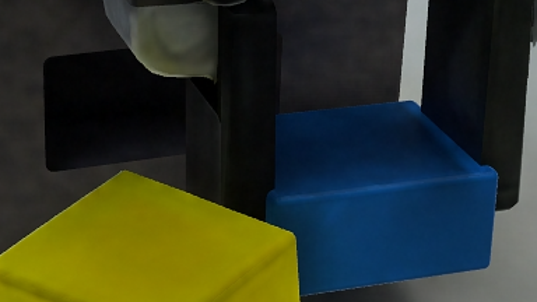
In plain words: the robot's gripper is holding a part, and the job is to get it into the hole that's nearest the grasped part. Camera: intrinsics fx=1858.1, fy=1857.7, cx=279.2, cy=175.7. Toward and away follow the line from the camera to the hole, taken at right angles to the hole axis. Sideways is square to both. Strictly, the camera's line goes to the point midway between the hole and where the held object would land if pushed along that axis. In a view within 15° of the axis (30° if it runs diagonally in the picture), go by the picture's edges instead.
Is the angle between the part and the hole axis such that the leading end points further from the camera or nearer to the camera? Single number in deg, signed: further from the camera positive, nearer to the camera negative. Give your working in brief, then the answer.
Leading end at (309, 156)
20 mm back along its center line: (361, 209)
If it were straight, that would be at (360, 217)
The difference has a component of 5.7 px nearer to the camera
At about 5.39 px/mm, that's 5.7 / 5.39 = 1.1 mm
Its tail end leans asin(1.1 / 20) = 3° that way, so its leading end points further from the camera
Final answer: 3
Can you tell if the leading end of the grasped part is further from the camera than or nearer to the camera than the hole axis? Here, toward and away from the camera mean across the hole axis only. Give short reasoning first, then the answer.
Leading end at (309, 156), hole at (165, 101)
Gap along the axis ≈ 11.5 mm
Pushed straight in, it lands at (283, 123)
Its miss has a component of 90.1 px further from the camera
Scale that way ≈ 5.32 px/mm
Offset = 90.1 / 5.32 = 16.9 mm
Final answer: further
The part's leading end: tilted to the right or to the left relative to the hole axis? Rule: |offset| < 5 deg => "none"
none
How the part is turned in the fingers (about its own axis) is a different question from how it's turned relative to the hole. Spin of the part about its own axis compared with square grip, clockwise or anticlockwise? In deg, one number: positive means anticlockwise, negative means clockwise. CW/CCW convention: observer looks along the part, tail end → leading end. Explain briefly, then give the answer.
Across its leading end, its midline runs from (203, 168) to (411, 143)
Square in the fingers, that would run from (203, 171) to (411, 141)
So it's rolled about 2° clockwise
Final answer: -2
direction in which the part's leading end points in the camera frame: [-0.37, -0.40, 0.84]
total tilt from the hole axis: 4 deg
